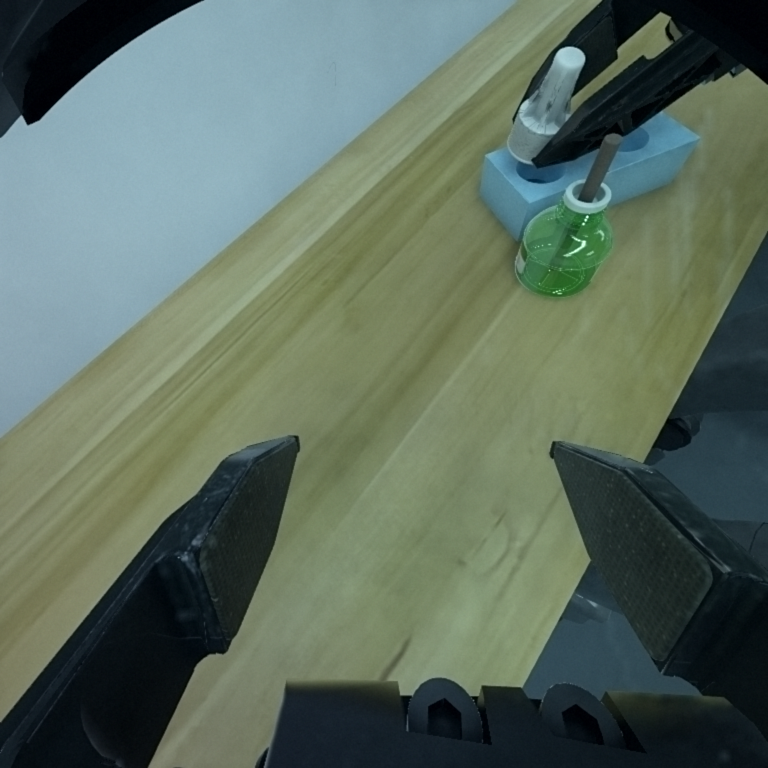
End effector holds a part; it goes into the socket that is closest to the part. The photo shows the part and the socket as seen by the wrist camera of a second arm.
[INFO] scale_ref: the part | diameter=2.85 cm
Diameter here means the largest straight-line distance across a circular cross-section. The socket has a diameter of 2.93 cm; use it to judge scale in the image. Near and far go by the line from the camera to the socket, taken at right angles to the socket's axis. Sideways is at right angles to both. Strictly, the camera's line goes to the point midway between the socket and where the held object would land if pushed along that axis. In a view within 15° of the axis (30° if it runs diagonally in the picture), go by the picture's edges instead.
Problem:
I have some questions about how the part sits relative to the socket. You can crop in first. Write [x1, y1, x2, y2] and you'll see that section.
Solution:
[410, 10, 610, 210]
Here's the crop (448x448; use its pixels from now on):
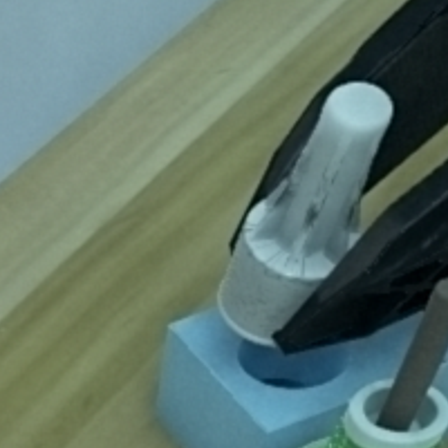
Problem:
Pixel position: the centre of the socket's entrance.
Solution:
(293, 353)
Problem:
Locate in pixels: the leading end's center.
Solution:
(272, 304)
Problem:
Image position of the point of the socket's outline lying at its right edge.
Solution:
(350, 359)
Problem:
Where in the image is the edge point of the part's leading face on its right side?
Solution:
(327, 318)
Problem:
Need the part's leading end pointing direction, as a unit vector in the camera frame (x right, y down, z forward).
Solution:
[0.00, 0.27, 0.96]
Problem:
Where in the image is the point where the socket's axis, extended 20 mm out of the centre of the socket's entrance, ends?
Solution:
(318, 273)
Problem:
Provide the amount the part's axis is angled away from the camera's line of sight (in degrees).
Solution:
54°
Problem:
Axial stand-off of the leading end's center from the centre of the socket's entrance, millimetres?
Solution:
14 mm
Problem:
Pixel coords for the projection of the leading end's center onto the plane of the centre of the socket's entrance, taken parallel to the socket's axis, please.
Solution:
(258, 357)
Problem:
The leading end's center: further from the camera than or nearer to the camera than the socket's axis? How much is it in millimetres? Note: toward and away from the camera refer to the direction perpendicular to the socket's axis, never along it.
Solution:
Nearer, 3 mm
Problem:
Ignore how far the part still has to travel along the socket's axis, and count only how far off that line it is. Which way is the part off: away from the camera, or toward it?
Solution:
toward
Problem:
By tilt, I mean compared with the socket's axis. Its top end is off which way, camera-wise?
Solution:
Toward the camera.
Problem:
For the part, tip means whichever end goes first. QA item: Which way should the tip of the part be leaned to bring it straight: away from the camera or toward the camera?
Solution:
The tip should be leaned 6° toward the camera.
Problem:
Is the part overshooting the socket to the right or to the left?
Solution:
left
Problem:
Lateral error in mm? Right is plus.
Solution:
-9 mm
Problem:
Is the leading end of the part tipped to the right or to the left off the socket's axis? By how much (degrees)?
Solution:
Left, 9°
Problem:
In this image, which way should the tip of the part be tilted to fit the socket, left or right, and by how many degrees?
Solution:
Right, 9 degrees
